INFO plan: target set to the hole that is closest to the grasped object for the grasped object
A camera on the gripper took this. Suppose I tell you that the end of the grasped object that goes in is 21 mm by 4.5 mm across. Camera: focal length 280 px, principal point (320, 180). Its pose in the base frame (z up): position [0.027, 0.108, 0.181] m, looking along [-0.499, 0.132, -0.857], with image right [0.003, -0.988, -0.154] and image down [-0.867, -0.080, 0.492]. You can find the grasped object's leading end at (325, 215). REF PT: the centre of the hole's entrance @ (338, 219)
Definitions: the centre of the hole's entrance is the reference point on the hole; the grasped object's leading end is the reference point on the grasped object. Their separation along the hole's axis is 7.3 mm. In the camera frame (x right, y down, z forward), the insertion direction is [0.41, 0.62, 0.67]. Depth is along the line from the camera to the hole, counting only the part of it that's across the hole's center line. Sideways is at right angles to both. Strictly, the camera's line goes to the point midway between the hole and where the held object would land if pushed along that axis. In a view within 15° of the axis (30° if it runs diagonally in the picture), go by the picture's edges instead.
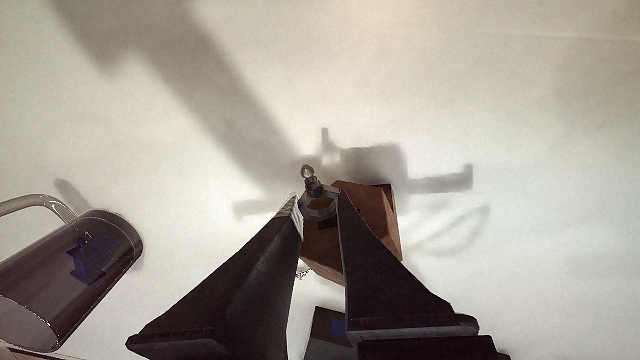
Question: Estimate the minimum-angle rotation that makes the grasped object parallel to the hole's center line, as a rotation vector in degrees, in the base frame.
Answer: [-3, -2, 9]
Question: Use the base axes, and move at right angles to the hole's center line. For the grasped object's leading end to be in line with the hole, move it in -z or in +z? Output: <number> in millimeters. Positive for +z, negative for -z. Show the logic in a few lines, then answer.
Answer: Move right ≈ 4.3 mm, along [0.49, -0.75, -0.45]
Move away from the camera ≈ -1.1 mm, along [0.08, 0.55, -0.83]
z: 4.3 × -0.45 + -1.1 × -0.83 = -1.0 mm
=> -1.0
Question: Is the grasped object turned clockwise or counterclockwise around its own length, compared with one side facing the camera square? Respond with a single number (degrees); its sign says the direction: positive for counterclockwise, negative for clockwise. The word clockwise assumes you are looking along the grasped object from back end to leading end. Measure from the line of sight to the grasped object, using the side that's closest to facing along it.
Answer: -5
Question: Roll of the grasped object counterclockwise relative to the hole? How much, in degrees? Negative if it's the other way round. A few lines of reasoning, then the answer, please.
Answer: Across its leading end, its midline runs from (314, 219) to (336, 212)
Matched to the hole, that would run from (314, 217) to (336, 214)
So it's rolled about 14° counterclockwise
=> 14
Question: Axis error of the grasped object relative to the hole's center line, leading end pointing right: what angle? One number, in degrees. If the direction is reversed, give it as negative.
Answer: -9
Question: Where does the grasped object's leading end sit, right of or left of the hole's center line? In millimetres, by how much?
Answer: Left, 4.3 mm
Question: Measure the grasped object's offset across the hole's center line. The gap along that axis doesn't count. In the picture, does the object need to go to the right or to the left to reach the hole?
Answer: It needs to go to the right.
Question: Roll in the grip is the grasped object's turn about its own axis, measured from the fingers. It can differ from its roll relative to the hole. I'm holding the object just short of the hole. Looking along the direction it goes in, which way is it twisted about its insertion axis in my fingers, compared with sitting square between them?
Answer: Counterclockwise
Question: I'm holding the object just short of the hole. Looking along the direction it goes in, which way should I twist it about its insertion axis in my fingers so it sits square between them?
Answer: Clockwise
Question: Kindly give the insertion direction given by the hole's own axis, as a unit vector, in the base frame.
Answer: [-0.87, -0.37, -0.33]
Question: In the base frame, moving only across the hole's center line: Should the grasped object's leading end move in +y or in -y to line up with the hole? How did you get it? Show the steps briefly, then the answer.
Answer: Move right ≈ 4.3 mm, along [0.49, -0.75, -0.45]
Move away from the camera ≈ -1.1 mm, along [0.08, 0.55, -0.83]
y: 4.3 × -0.75 + -1.1 × 0.55 = -3.8 mm
=> -y
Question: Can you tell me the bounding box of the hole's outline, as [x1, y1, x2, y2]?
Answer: [317, 208, 361, 230]
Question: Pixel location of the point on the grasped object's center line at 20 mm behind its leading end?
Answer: (315, 191)
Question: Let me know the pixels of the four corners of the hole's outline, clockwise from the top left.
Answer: (317, 218), (359, 208), (361, 220), (317, 230)
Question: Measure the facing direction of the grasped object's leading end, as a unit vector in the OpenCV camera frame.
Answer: [0.26, 0.67, 0.70]
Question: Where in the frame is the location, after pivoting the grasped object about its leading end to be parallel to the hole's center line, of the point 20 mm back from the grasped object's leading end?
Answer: (308, 193)
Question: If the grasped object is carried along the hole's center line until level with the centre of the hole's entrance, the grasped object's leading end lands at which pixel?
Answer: (331, 223)
